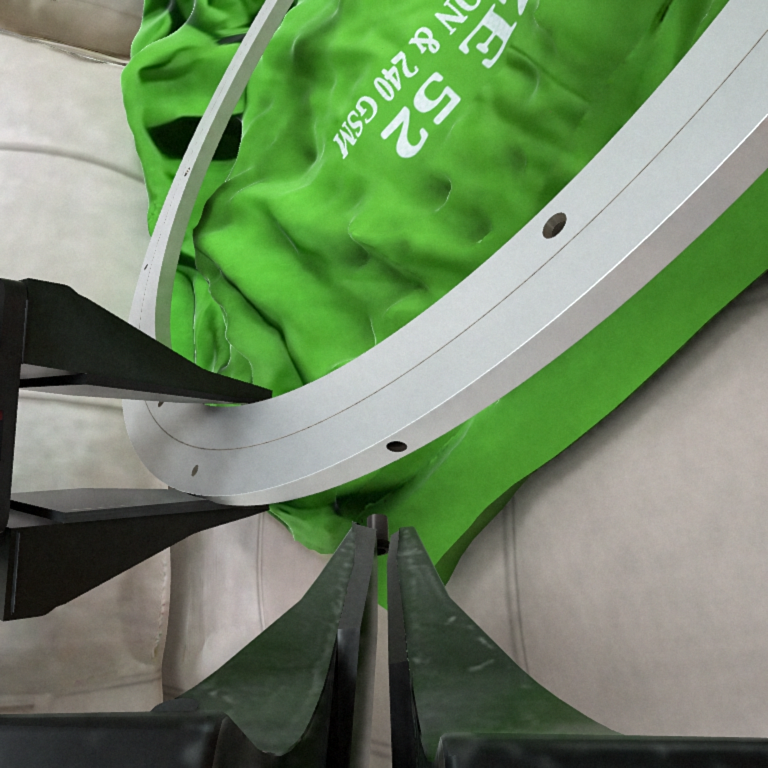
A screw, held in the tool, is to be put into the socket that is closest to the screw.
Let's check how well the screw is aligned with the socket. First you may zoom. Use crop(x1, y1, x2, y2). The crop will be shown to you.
crop(310, 370, 480, 540)
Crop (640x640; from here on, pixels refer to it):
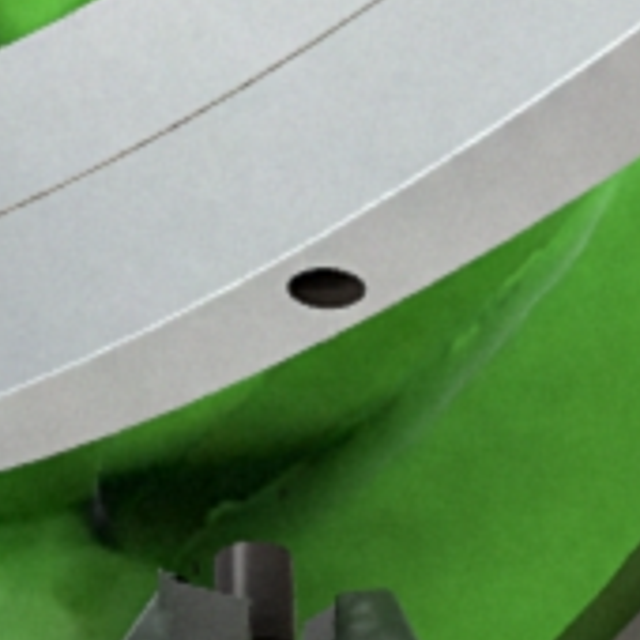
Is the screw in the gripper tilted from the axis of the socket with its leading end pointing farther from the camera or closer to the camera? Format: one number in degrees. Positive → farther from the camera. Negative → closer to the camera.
0
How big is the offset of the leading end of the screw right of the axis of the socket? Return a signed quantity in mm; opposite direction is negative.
-3.3
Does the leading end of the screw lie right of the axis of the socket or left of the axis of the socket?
left
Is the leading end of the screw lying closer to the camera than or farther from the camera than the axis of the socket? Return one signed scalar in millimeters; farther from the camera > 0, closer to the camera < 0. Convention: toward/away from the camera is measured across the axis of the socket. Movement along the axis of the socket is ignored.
1.7
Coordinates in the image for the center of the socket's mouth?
[327, 288]
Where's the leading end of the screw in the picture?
[253, 559]
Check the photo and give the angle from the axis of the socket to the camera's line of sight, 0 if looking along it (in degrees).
58 degrees
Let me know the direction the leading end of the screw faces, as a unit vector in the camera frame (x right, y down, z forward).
[-0.04, -0.81, 0.59]
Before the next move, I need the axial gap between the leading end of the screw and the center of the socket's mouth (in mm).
16.0 mm
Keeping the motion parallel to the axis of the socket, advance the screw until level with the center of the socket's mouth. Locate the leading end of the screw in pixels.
[266, 301]
